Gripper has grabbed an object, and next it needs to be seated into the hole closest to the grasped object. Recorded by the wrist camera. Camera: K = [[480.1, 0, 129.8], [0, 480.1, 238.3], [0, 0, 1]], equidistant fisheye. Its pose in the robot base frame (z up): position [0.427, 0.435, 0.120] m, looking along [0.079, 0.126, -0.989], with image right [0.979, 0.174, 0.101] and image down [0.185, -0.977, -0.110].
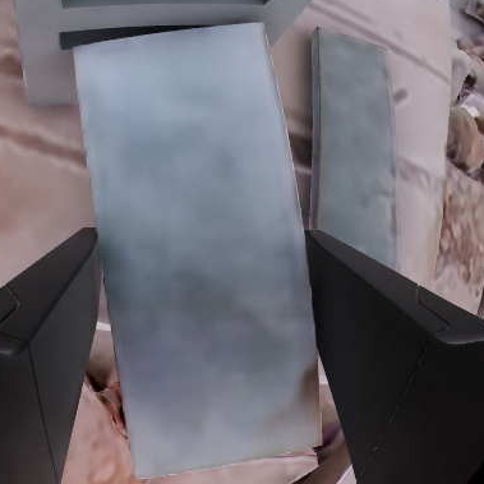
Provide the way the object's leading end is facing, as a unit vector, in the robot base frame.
[-0.31, 0.95, 0.02]
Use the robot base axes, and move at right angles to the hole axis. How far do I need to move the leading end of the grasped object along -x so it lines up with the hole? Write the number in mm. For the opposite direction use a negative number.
3
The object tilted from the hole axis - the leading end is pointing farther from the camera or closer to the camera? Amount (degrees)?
closer, 1°
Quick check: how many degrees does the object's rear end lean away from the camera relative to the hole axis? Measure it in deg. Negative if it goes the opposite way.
1
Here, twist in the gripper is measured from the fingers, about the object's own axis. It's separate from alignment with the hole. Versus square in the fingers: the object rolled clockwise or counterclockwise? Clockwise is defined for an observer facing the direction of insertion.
counterclockwise
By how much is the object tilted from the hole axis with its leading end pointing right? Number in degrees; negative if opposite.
1
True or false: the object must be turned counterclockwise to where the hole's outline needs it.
False
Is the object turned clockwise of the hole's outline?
No.
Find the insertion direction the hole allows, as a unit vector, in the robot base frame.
[-0.32, 0.95, 0.00]
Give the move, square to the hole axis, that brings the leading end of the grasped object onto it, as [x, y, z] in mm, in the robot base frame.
[-2.6, -0.9, -0.6]
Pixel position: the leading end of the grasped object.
[168, 36]
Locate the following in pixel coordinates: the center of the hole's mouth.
[155, 34]
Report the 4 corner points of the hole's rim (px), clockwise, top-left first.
[57, 31], [251, 25], [239, 42], [57, 50]
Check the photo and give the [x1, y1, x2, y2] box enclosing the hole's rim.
[57, 25, 251, 50]
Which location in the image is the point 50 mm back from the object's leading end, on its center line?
[203, 244]
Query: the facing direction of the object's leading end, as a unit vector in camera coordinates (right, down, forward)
[-0.14, -0.99, 0.07]
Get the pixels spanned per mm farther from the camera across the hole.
2.0
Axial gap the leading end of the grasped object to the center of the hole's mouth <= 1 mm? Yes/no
yes
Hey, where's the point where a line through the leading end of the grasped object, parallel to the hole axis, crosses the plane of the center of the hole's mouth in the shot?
[167, 33]
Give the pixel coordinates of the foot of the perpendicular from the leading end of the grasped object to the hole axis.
[156, 38]
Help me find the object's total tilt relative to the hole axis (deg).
1°
